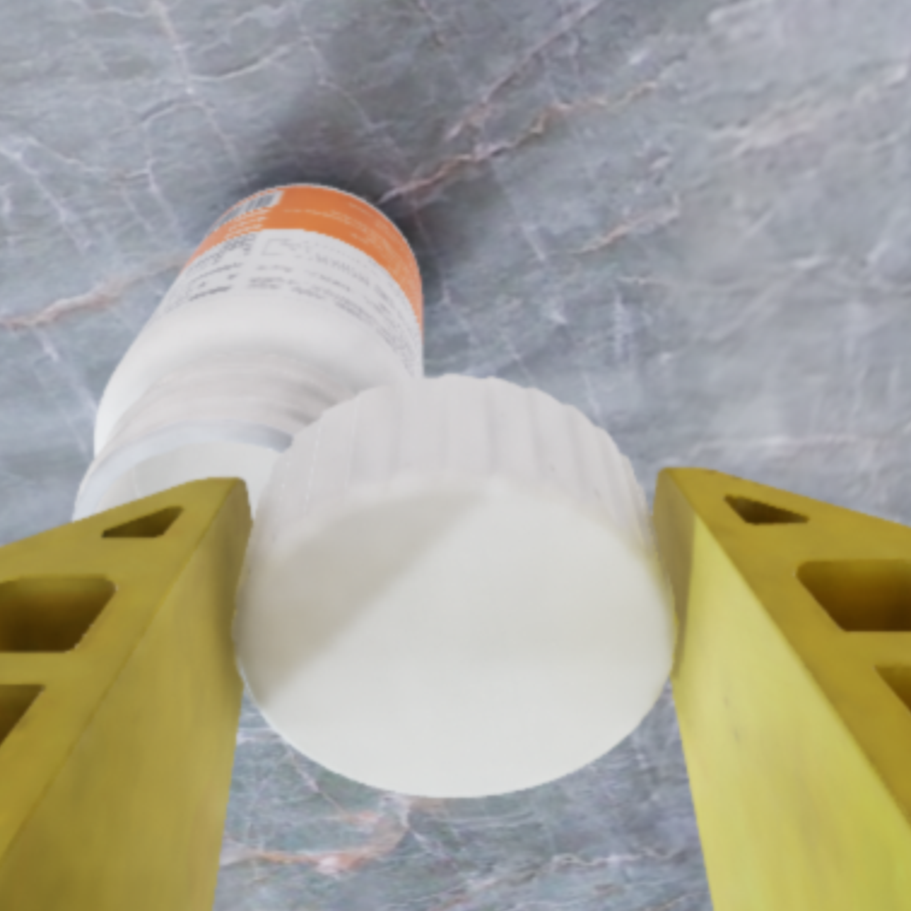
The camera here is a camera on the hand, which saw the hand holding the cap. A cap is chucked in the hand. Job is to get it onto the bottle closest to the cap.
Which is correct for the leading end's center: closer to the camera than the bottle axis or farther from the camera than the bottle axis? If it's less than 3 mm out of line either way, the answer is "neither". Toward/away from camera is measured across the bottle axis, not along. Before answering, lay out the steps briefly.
Leading end at (451,540), bottle at (228,562)
Gap along the axis ≈ 3.2 mm
Pushed straight on, it lands at (450,521)
Its miss has a component of 64.9 px closer to the camera
Scale that way ≈ 7.47 px/mm
Offset = 64.9 / 7.47 = 8.7 mm
Answer: Closer

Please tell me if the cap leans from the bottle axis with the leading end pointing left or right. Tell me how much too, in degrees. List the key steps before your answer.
Leading end at (451,540)
10 mm back along its center line: (453,613)
If it were straight, that would be at (455,607)
The difference has a component of 0.8 px left
At about 10.3 px/mm, that's 0.8 / 10.3 = 0.1 mm
Its back end leans asin(0.1 / 10) = 1° that way, so its leading end points right
Answer: 1° right

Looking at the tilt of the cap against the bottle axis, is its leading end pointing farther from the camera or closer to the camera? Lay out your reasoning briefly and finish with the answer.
If it were straight, the cap would be seen about 38° from end-on
It's seen about 42° from end-on
Its back end leans 42 - 38 = 4° farther from the camera, so its leading end points closer to the camera
Answer: Closer

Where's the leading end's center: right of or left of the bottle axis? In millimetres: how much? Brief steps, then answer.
Leading end at (451,540), bottle at (228,562)
Gap along the axis ≈ 3.2 mm
Pushed straight on, it lands at (450,521)
Its miss has a component of 215.4 px right
Scale that way ≈ 9.04 px/mm
Offset = 215.4 / 9.04 = 23.8 mm
Answer: 23.8 mm right

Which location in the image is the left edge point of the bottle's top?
(63,545)

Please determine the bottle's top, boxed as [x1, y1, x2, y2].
[65, 422, 387, 686]

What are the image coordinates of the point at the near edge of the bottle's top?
(239,422)

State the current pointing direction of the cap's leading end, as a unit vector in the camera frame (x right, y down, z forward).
[0.00, -0.41, 0.91]
